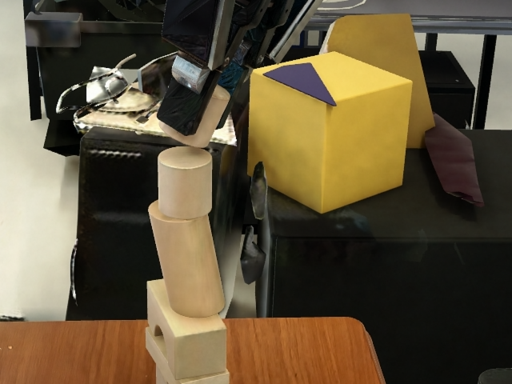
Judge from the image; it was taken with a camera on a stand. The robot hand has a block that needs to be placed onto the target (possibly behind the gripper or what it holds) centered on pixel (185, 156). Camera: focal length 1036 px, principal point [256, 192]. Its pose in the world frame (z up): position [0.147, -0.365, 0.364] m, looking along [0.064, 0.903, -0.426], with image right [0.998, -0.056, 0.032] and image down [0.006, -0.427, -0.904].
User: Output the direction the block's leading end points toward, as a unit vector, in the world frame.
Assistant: [-0.40, -0.04, -0.92]
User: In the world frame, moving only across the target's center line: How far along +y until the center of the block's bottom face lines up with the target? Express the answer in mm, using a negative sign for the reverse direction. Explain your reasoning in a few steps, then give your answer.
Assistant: Move right ≈ 1.3 mm, along [1.00, 0.01, 0.00]
Move to the far side ≈ -11.1 mm, along [-0.01, 1.00, 0.00]
y: 1.3 × 0.01 + -11.1 × 1.0 = -11.1 mm
So: -11.1
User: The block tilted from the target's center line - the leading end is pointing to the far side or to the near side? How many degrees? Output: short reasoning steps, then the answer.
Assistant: Leading end at [183, 134]
10 mm back along its center line: [190, 118]
If it were straight, that would be at [183, 116]
The difference has a component of 0.3 px to the far side
At about 0.69 px/mm, that's 0.3 / 0.69 = 0.4 mm
Its top leans asin(0.4 / 10) = 2° that way, so its leading end points to the near side
So: 2° to the near side
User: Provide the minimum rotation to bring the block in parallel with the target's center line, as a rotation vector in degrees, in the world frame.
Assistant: [2, -23, 0]
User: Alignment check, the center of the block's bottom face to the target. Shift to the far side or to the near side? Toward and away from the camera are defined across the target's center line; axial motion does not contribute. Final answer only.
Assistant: near side
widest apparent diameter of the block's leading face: 54 px
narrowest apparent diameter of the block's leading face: 17 px
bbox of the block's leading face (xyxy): [158, 120, 207, 148]
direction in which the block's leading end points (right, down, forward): [-0.43, 0.84, 0.33]
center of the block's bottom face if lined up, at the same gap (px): [185, 142]
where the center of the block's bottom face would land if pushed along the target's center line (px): [182, 148]
